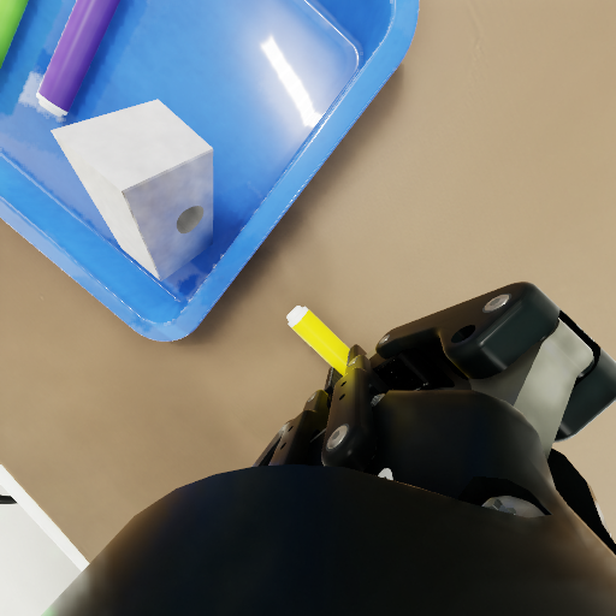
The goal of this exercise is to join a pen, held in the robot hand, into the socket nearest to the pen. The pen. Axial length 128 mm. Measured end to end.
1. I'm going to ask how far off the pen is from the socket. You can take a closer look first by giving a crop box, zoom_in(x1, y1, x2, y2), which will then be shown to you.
zoom_in(150, 140, 450, 440)
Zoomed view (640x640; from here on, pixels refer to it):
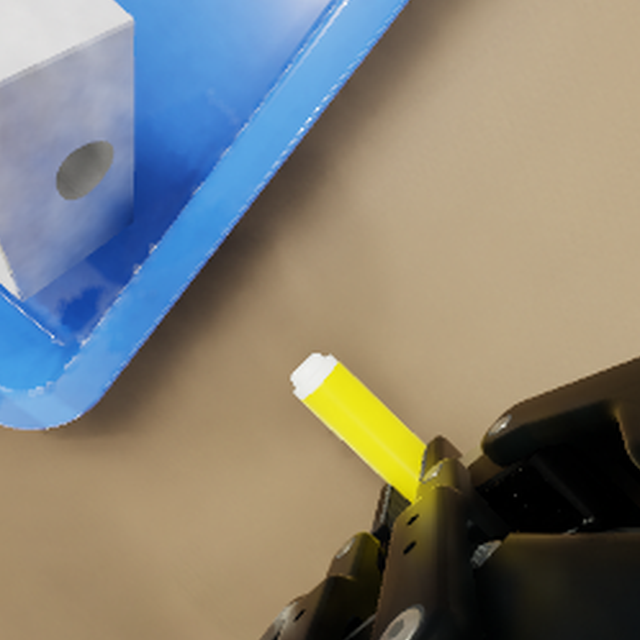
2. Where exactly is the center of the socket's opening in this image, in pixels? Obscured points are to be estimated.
(85, 170)
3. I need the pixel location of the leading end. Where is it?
(301, 365)
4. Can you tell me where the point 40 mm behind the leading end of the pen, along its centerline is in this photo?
(401, 459)
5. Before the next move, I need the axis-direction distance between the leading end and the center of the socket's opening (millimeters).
78.8 mm
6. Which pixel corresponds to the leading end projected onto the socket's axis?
(305, 361)
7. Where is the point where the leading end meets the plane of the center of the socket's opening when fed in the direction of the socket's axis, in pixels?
(84, 176)
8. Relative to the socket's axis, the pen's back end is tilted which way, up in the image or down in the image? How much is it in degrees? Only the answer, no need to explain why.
Down, 3 degrees
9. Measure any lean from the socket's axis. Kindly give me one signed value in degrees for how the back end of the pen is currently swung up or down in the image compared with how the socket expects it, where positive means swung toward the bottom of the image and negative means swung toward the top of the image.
+3°
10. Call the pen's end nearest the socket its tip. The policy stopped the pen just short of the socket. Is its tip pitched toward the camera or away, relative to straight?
Its tip is pitched toward the camera.
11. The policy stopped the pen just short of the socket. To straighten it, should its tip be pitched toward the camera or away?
Its tip should be pitched away from the camera.
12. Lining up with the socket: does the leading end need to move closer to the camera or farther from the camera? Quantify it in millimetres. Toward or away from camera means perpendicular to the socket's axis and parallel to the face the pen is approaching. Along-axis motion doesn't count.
Closer, 1.7 mm
